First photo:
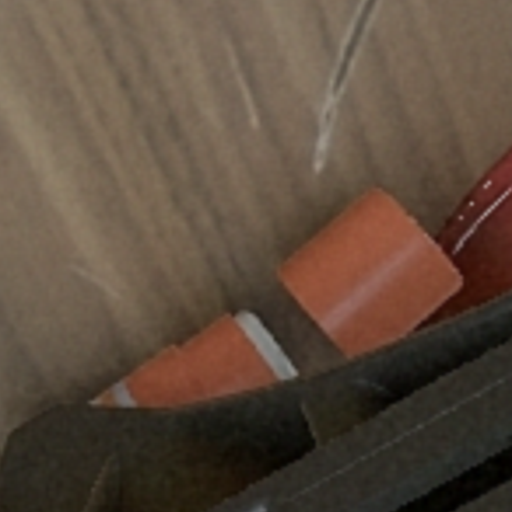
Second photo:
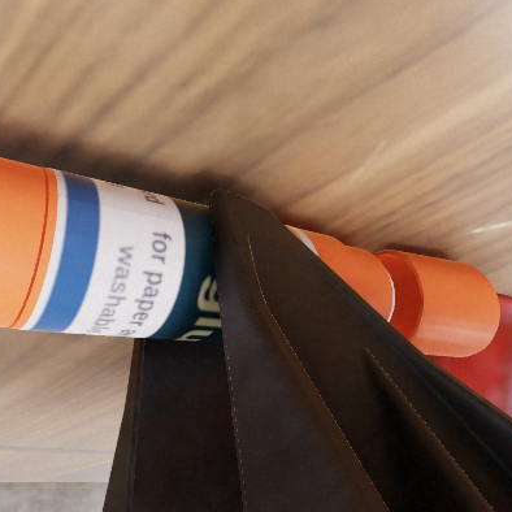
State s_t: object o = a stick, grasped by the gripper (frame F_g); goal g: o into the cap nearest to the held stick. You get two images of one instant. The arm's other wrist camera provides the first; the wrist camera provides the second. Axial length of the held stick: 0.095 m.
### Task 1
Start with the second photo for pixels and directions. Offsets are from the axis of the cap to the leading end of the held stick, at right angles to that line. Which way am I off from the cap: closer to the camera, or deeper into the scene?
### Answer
Closer to the camera.
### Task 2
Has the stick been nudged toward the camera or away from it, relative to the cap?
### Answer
Toward it
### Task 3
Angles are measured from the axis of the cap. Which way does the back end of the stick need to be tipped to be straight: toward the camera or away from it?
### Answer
The back end needs to be tipped away from the camera.
